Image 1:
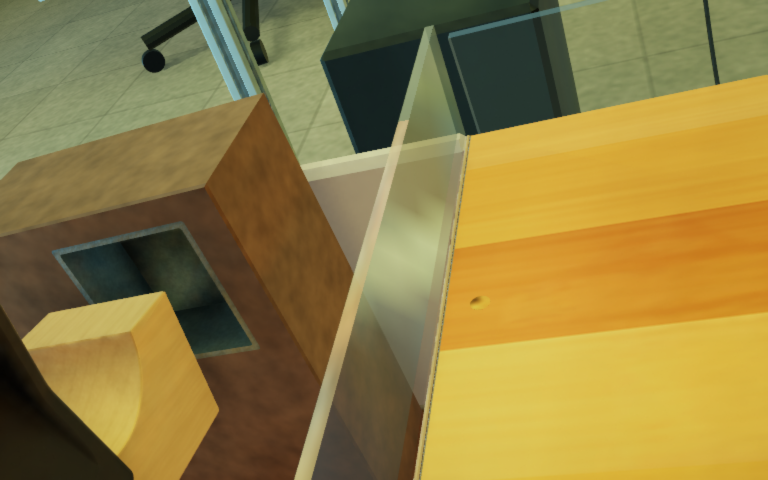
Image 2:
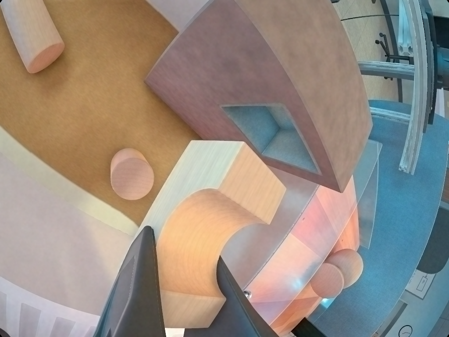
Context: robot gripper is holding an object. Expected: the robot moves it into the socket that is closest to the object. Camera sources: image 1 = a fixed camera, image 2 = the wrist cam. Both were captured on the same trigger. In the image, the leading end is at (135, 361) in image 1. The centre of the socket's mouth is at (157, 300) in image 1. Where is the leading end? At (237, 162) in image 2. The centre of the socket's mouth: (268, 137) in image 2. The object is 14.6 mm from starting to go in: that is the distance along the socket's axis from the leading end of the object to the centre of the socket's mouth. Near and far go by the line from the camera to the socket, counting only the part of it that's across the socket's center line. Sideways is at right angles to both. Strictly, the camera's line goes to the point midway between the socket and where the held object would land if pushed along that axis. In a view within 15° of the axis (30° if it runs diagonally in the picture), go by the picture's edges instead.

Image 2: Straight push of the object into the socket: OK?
Not yet. Swing the object's tail end 9 deg left and 6 deg away from the camera, pivoting on its leading end. Shift the object 3 mm right and 3 mm toward the camera. Then slide it straight in.
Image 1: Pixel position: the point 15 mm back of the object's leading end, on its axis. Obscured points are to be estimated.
(101, 405)
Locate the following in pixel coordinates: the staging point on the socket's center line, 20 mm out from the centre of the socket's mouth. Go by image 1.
(119, 365)
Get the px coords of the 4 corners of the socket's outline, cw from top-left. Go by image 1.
(59, 255), (180, 227), (253, 345), (138, 363)
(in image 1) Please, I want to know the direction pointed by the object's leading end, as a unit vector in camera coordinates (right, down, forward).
[0.19, -0.45, 0.88]
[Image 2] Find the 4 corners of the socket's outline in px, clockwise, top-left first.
(220, 106), (282, 106), (319, 173), (261, 154)
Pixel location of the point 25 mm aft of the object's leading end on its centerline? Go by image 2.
(204, 222)
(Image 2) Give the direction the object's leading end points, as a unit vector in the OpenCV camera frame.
[0.48, -0.84, 0.24]
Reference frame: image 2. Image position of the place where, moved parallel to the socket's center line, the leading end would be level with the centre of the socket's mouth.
(260, 133)
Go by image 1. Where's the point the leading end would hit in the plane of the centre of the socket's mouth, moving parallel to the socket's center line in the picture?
(162, 315)
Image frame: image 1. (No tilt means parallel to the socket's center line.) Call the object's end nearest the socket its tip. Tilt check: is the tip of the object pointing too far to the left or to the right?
right
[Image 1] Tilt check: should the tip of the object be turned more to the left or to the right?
left
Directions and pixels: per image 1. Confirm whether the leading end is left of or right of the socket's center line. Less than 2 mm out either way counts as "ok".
right
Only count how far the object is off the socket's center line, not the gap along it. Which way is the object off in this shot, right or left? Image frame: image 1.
It's off to the right.
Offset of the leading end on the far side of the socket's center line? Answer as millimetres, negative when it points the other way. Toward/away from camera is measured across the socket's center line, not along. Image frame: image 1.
3
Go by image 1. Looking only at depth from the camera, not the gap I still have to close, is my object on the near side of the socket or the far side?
It's on the far side.
